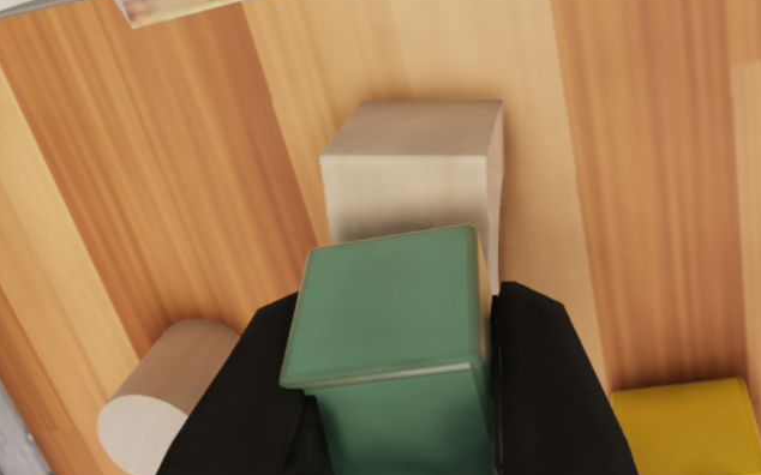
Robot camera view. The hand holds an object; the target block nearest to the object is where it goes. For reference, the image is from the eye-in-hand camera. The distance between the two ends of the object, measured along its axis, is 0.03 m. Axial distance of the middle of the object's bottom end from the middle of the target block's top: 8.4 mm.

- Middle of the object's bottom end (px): (409, 295)
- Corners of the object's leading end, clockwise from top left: (306, 245), (476, 218), (504, 342), (353, 361)
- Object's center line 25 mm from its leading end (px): (401, 412)
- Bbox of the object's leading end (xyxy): [306, 218, 504, 361]
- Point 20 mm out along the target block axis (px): (389, 375)
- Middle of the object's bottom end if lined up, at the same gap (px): (403, 334)
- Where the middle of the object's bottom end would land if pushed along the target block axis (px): (418, 270)
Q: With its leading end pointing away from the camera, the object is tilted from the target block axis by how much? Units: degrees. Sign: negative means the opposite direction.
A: -7
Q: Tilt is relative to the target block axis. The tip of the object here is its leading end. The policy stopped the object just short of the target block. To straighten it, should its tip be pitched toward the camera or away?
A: Its tip should be pitched away from the camera.
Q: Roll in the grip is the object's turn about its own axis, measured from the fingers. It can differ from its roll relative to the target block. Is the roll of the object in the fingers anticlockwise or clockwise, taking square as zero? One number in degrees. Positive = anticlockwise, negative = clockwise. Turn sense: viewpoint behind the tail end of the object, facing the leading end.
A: 9
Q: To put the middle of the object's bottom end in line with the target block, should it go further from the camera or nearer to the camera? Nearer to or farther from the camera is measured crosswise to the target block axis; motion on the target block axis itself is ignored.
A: Further
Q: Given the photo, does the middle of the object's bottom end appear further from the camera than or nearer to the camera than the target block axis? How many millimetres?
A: Nearer, 8 mm
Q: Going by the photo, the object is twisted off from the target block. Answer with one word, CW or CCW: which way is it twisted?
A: CCW
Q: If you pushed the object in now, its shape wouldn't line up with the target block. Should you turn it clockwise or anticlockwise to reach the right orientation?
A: Turn it clockwise.
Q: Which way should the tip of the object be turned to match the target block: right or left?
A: Right
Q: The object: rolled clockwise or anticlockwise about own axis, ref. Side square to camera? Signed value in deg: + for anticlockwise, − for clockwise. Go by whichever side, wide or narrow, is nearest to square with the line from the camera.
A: 16
